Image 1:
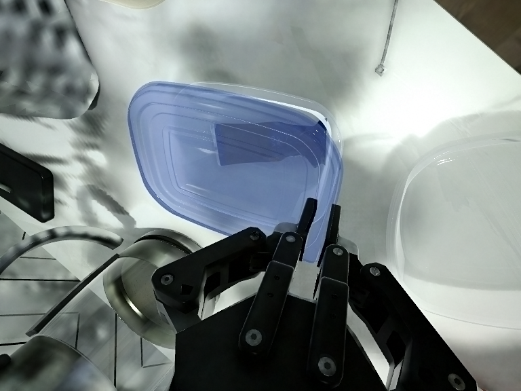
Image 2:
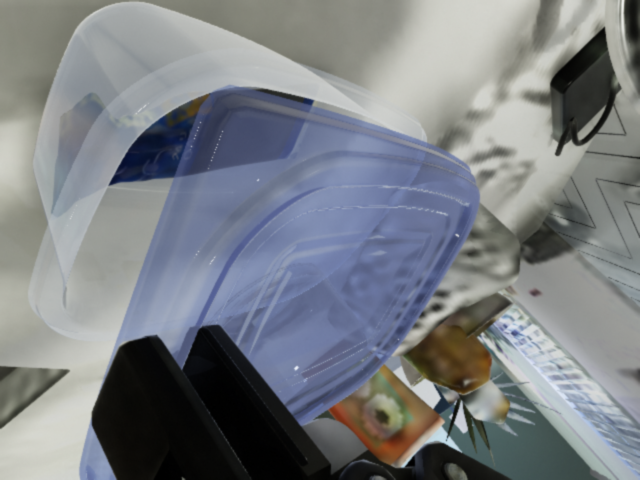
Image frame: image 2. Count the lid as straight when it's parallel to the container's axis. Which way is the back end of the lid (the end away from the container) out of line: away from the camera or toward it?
Toward it
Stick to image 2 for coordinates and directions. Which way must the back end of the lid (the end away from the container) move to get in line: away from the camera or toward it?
Away from the camera
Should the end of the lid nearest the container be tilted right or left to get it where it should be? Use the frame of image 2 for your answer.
right
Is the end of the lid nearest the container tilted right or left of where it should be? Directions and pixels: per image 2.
left
